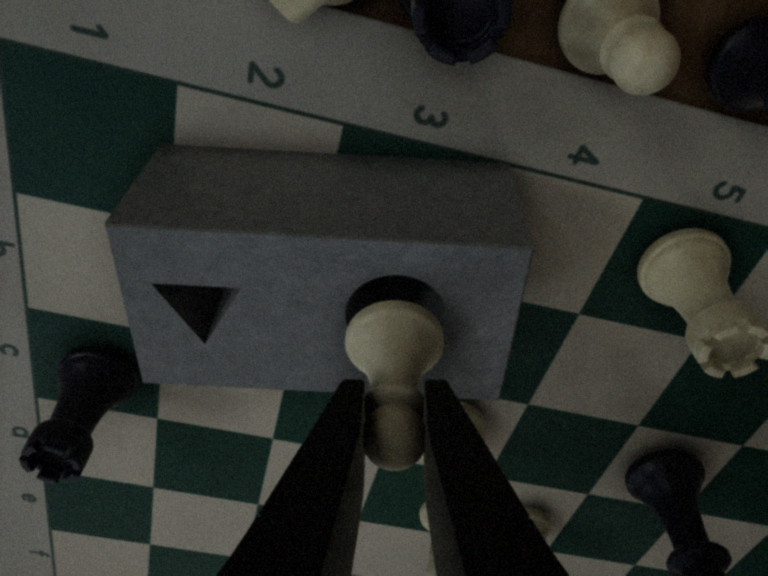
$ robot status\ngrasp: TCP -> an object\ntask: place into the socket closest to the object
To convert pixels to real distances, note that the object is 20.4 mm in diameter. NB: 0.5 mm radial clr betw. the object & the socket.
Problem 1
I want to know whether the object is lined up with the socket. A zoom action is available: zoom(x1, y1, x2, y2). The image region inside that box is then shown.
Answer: zoom(230, 240, 510, 520)
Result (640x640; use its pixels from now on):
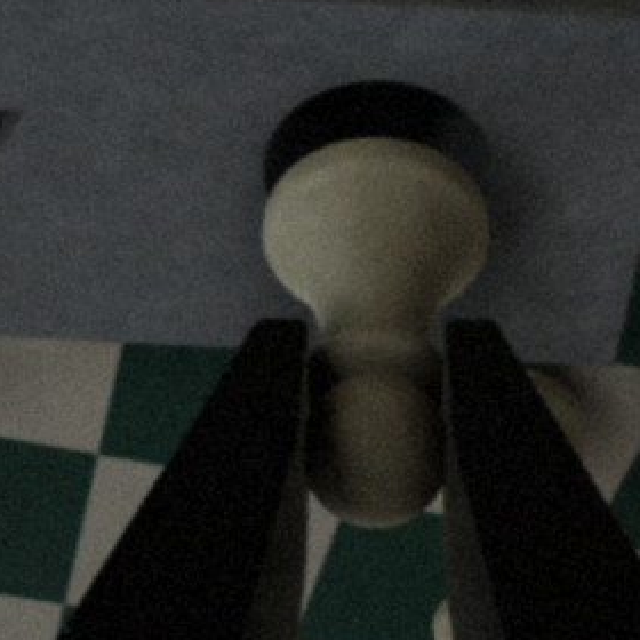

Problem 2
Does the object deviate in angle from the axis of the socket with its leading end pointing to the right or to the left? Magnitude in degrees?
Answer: 0 deg

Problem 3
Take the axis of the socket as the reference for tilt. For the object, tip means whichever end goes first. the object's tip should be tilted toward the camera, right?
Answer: no

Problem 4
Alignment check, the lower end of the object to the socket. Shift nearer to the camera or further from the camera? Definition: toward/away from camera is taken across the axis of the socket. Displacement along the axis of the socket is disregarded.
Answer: nearer

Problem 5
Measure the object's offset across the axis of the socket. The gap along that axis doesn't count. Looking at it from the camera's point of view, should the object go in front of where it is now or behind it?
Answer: front

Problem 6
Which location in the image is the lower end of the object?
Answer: (375, 217)

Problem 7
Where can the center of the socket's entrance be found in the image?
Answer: (378, 174)

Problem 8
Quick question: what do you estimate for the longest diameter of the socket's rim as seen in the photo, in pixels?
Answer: 231 px

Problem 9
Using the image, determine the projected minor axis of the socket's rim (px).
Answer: 178 px

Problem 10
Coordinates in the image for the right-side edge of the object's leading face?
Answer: (487, 218)

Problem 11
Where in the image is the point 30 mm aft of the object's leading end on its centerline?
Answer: (375, 484)

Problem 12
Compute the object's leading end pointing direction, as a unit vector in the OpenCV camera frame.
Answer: [0.01, -0.62, 0.78]

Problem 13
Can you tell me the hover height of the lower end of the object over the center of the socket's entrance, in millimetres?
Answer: 3.2 mm

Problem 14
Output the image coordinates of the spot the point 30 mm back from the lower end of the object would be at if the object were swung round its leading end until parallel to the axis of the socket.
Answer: (374, 477)

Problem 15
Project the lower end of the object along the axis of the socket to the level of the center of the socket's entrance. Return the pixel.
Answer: (376, 195)

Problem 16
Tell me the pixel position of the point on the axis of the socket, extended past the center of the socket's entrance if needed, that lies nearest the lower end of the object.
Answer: (378, 196)

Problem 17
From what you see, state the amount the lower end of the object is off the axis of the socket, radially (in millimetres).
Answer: 2.6 mm
